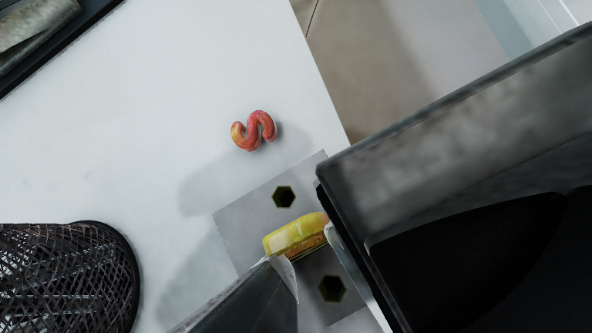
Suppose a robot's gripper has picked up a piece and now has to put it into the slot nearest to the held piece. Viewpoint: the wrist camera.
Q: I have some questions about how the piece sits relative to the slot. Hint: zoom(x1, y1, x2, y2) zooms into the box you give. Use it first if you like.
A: zoom(250, 150, 380, 280)
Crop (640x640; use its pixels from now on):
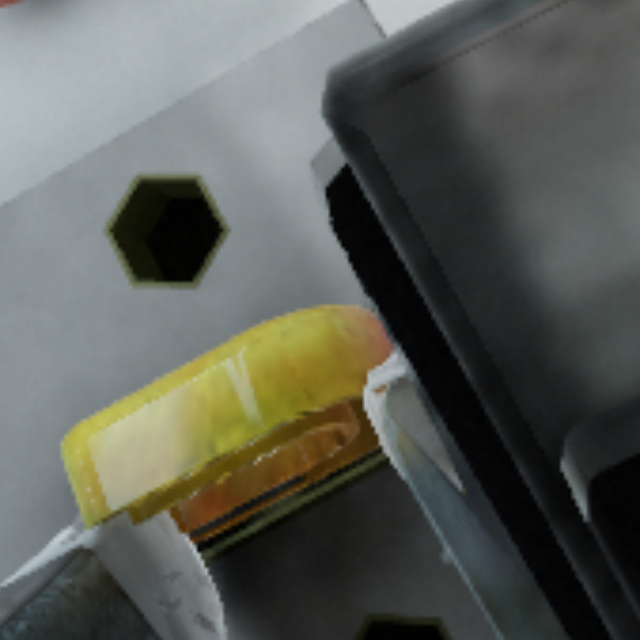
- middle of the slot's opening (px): (279, 444)
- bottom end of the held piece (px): (295, 442)
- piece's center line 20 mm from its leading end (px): (209, 403)
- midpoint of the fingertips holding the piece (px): (301, 477)
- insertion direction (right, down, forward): [0.18, 0.21, 0.96]
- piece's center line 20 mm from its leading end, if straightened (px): (257, 464)
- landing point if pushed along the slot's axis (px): (297, 441)
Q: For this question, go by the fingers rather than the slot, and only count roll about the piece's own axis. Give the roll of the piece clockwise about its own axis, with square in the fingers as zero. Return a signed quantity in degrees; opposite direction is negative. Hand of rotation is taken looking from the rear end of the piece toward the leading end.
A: 0.5
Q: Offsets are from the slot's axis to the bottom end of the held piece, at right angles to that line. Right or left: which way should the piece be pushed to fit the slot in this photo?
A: It should be pushed to the left.
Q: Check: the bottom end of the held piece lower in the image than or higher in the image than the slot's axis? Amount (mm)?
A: higher, 0.3 mm
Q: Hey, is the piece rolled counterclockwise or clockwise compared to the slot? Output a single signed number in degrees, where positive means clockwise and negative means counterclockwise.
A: 2.0
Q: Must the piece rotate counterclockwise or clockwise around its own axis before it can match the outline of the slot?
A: counterclockwise
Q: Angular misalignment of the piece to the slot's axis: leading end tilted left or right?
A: right
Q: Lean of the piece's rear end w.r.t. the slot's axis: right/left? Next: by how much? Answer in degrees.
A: left, 9.8°
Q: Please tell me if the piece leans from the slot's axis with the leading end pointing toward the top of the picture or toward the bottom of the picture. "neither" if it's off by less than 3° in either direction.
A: down
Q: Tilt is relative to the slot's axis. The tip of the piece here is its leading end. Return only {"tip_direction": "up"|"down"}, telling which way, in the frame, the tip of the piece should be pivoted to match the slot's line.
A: {"tip_direction": "up"}
